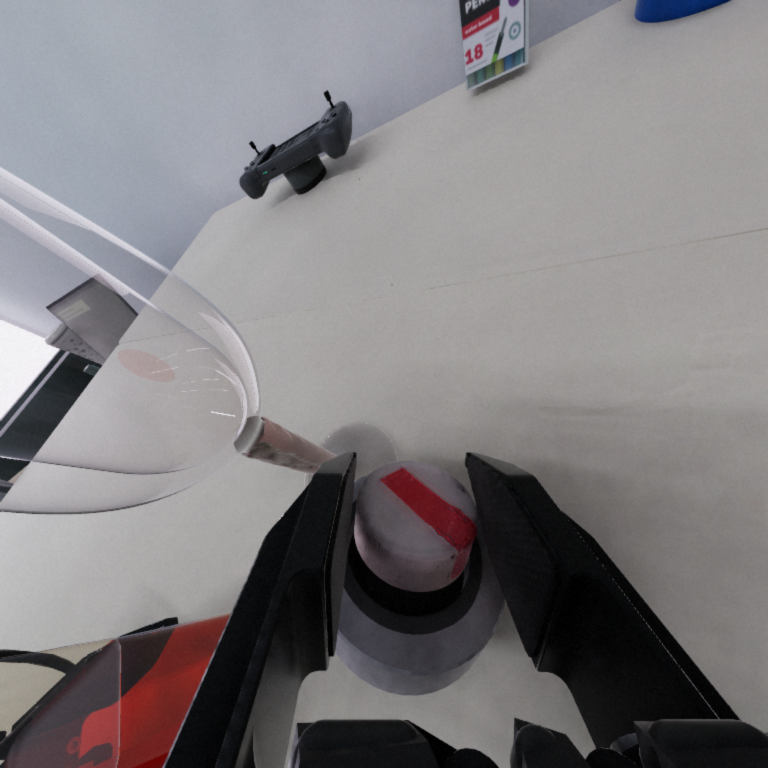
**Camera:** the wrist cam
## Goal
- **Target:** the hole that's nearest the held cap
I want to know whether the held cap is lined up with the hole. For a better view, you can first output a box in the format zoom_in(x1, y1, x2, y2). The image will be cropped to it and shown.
zoom_in(270, 470, 530, 730)
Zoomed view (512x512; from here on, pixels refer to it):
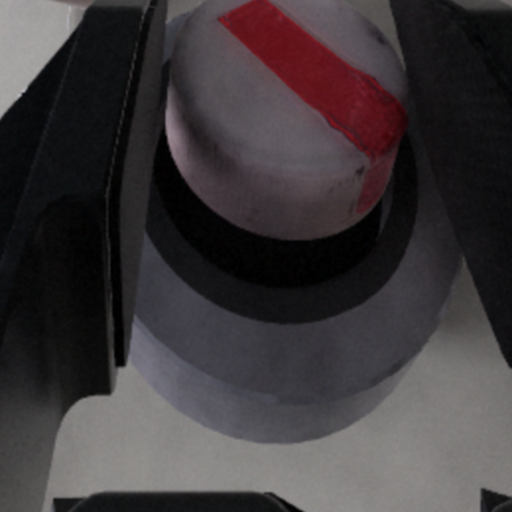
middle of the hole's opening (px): x=272, y=141
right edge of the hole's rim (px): x=394, y=179

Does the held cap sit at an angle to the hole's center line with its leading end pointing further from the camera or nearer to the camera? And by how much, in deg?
6° nearer
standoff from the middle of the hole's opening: 4.6 mm
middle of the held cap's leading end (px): x=278, y=117

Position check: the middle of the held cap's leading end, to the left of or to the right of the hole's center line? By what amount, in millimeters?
0.2 mm right
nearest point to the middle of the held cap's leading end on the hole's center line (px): x=275, y=126

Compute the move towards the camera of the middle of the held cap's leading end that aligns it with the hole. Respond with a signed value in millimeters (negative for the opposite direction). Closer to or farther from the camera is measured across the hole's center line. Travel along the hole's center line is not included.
1.8

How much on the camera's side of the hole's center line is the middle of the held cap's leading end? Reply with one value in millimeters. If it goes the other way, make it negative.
-1.8
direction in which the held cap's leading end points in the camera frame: [-0.08, 0.91, 0.41]
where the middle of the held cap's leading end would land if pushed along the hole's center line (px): x=275, y=132
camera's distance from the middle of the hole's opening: 11.1 cm
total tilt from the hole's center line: 7°
